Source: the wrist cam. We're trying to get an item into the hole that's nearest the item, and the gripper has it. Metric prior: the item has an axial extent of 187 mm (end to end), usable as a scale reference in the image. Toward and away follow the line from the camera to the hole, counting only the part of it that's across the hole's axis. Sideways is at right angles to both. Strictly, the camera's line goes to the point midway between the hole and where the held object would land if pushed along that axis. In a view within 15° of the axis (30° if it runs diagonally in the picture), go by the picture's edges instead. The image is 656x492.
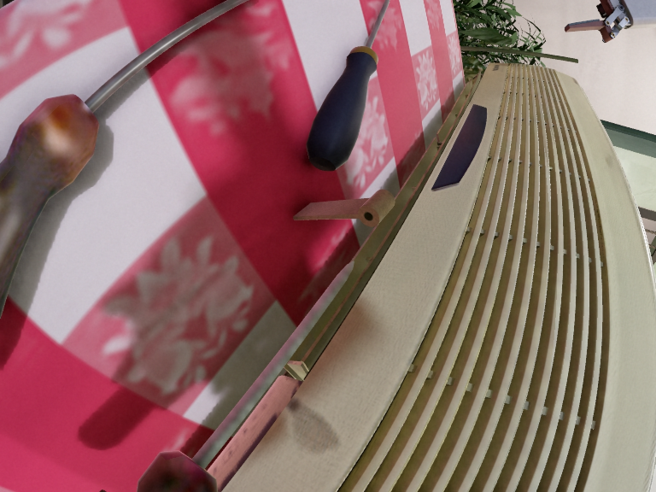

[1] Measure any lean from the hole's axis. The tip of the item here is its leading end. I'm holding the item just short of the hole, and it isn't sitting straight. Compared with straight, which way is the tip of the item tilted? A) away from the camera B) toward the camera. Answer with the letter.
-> A
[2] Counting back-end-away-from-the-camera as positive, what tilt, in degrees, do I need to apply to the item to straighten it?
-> 6 degrees
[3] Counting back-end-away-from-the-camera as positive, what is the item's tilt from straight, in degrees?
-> -6 degrees
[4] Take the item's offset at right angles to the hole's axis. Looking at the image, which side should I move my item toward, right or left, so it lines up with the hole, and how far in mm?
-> Left, 9 mm
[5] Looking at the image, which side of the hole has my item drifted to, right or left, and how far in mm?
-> Right, 9 mm
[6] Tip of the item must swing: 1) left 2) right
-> 2
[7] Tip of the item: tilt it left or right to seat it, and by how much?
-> Right by 3°
